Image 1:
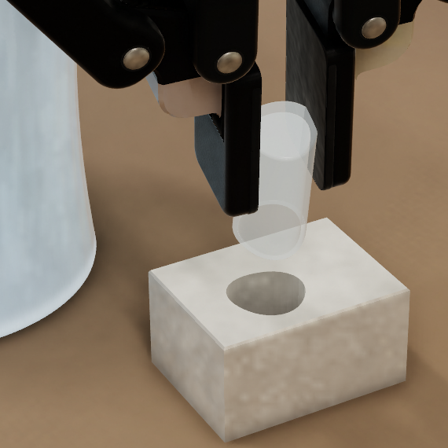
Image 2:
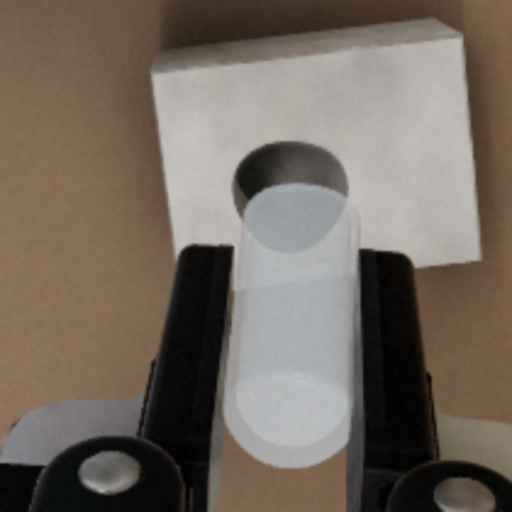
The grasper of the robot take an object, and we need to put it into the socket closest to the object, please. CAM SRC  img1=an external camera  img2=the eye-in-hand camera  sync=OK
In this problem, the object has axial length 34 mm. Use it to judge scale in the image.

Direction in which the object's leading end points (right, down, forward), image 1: [-0.06, 0.54, 0.84]
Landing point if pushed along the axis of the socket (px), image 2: x=293, y=197

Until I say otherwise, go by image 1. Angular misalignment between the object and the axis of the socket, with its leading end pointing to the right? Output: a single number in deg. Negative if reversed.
-4

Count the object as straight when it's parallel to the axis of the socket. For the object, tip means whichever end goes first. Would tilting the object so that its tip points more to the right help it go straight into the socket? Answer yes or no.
yes

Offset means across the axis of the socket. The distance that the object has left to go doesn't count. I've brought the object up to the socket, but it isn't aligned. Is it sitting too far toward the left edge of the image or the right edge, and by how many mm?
The right edge, 1 mm

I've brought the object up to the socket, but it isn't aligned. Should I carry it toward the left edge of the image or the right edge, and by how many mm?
The left edge, 1 mm
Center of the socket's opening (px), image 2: x=290, y=195
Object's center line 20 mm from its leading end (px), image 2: x=295, y=332
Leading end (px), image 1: x=270, y=229
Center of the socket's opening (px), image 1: x=267, y=292
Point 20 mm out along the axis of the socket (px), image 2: x=298, y=233
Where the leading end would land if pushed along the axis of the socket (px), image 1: x=270, y=292
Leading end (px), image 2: x=301, y=227
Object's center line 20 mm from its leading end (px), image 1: x=276, y=171

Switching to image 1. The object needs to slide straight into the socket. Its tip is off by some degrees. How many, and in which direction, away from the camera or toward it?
23 degrees, away from the camera.

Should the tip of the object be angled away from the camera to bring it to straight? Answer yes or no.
no

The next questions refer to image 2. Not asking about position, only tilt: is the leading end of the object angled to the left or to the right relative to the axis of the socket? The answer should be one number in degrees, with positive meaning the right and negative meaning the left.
+5

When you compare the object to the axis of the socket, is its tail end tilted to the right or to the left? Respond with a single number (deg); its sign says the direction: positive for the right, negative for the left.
-5
